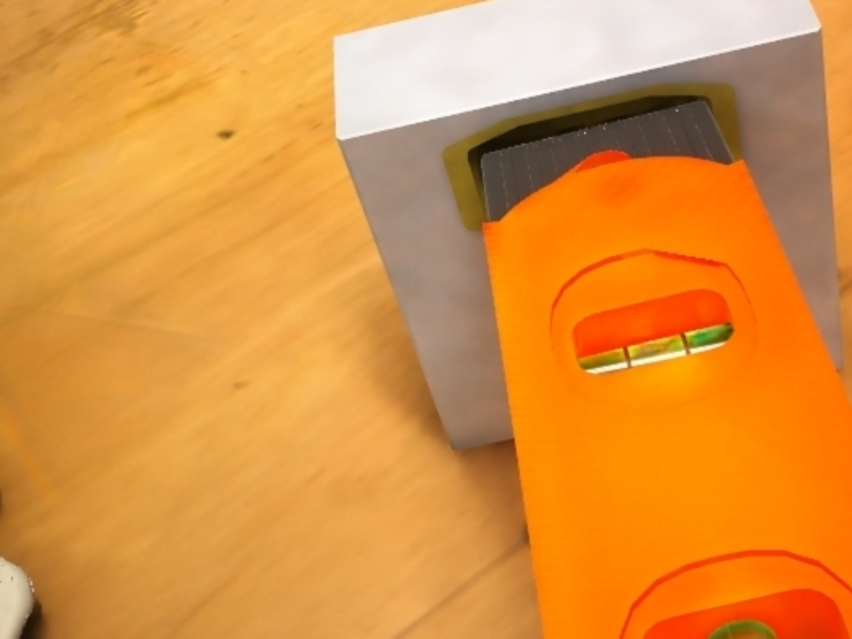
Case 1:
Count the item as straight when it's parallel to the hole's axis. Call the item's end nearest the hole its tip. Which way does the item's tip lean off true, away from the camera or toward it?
Away

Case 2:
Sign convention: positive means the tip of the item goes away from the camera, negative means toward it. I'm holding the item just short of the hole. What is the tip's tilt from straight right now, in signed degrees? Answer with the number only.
8

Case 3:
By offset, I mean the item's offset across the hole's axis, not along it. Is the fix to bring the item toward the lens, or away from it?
Away from the lens, 6 mm.

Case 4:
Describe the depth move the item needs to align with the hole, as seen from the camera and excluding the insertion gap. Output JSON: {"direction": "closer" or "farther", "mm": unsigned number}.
{"direction": "farther", "mm": 6}
